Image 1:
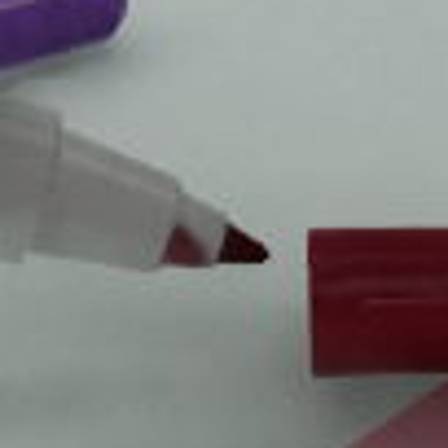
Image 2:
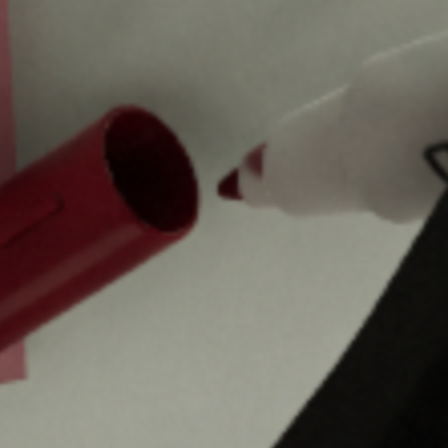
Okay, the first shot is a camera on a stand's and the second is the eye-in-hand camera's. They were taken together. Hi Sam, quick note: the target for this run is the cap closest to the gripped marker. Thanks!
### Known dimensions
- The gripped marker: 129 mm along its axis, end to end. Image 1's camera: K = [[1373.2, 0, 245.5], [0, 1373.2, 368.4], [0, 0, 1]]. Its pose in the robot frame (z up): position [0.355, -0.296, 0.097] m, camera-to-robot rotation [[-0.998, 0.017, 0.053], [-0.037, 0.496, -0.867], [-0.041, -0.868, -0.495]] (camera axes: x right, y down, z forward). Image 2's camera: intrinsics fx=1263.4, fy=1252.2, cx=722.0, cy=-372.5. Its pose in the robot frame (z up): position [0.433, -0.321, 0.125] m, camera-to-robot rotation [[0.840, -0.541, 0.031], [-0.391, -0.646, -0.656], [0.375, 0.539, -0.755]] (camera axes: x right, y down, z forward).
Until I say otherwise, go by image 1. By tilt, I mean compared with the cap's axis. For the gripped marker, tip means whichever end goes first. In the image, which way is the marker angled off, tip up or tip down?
Tip down
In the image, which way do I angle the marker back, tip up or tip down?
Tip up
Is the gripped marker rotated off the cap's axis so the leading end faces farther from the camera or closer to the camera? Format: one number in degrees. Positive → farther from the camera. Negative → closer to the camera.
18.3
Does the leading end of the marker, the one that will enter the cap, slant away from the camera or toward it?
away
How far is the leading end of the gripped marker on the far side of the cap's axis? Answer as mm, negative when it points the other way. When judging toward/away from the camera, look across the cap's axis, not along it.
3
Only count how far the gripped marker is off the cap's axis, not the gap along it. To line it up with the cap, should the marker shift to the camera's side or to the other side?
the camera's side
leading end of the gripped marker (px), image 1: (271, 257)
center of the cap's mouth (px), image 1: (309, 304)
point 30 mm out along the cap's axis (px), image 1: (21, 311)
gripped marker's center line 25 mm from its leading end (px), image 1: (41, 189)
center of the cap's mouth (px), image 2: (152, 169)
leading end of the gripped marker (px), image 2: (217, 190)
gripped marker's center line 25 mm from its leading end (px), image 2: (397, 136)
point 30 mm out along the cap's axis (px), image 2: (393, 12)
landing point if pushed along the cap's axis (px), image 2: (186, 211)
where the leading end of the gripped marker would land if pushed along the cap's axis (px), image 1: (308, 256)
